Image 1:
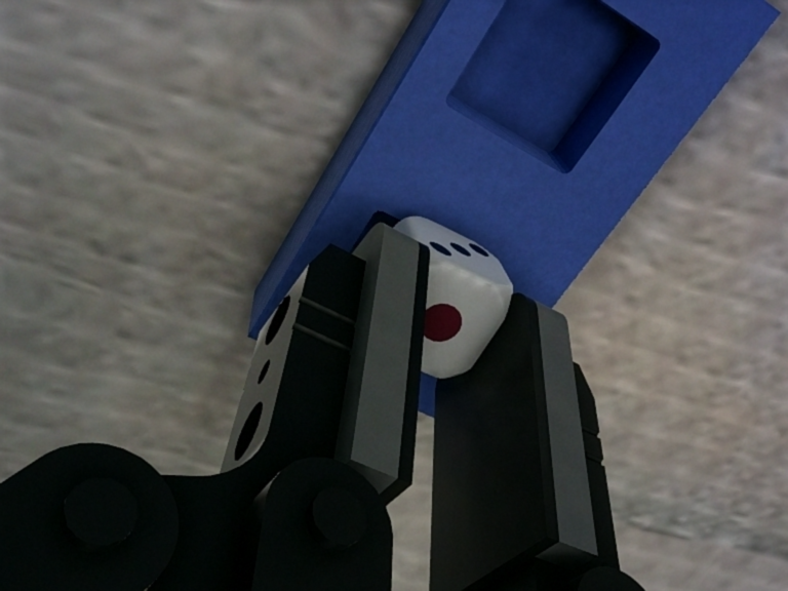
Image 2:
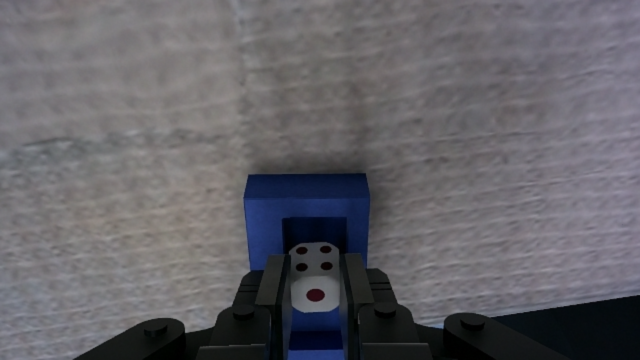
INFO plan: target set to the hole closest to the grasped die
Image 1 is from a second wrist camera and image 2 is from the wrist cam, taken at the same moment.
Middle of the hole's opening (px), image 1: [402, 296]
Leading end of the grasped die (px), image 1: [424, 273]
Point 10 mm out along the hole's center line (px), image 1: [408, 330]
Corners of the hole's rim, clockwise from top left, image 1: [377, 207], [499, 271], [424, 374], [306, 321]
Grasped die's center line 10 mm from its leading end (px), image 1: [433, 302]
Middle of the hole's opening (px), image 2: [315, 244]
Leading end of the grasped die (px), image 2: [314, 259]
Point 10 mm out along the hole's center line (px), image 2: [315, 263]
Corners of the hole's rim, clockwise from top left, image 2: [281, 217], [349, 216], [347, 269], [284, 270]
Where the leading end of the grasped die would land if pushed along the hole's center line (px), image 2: [314, 257]
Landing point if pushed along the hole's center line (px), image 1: [423, 269]

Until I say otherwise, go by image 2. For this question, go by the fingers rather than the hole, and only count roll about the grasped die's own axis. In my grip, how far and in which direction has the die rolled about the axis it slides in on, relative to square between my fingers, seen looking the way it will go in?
2° counterclockwise

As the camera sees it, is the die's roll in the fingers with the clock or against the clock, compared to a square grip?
against the clock

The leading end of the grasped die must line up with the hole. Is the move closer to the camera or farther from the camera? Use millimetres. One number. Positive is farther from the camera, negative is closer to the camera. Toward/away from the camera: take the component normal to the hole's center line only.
-5.6

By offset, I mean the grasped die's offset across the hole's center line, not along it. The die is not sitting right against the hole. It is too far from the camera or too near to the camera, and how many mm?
Too far from the camera, by 5.6 mm.

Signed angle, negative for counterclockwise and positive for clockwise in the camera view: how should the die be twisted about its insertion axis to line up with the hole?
2°

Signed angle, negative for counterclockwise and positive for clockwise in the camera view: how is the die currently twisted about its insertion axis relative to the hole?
-2°

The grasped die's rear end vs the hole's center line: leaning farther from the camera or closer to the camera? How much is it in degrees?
3 degrees farther
